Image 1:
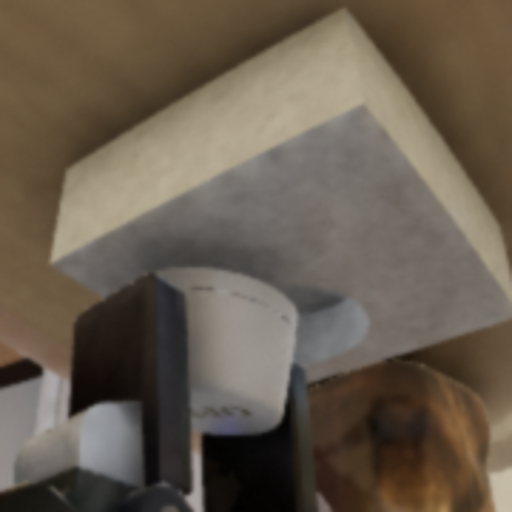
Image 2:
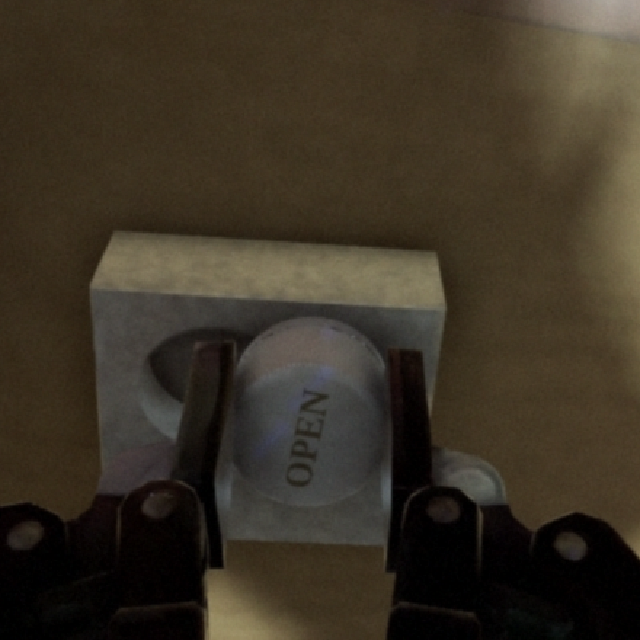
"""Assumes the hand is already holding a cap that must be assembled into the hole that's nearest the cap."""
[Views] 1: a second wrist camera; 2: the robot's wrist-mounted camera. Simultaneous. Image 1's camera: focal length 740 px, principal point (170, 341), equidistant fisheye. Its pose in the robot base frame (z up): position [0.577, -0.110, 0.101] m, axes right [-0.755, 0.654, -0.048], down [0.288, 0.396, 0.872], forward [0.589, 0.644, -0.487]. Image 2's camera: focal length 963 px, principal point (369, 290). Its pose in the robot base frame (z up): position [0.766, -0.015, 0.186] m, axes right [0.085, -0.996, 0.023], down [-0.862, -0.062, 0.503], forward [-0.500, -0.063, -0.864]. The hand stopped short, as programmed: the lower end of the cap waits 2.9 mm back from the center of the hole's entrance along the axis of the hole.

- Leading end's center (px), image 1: (215, 306)
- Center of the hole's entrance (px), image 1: (291, 328)
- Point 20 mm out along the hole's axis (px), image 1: (294, 418)
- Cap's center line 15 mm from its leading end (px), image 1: (203, 380)
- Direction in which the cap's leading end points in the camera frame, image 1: [0.17, -0.91, 0.37]
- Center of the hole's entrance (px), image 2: (215, 391)
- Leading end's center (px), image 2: (311, 387)
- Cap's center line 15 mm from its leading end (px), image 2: (308, 422)
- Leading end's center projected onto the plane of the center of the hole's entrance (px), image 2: (311, 379)
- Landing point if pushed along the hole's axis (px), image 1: (215, 293)

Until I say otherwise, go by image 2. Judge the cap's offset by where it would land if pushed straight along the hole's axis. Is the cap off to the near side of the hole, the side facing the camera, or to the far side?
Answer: near

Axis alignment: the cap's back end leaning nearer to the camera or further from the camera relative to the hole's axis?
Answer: Nearer

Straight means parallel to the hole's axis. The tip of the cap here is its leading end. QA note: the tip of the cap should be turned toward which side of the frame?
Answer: Left

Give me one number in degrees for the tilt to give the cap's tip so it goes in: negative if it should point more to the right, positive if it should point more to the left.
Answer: +2°

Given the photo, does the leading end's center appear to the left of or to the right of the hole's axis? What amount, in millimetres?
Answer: Right, 19.3 mm

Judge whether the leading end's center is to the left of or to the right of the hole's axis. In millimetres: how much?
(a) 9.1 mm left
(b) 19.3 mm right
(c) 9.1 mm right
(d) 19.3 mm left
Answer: b

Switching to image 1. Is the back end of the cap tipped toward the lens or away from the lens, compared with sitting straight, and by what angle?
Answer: Away from the lens, 6°
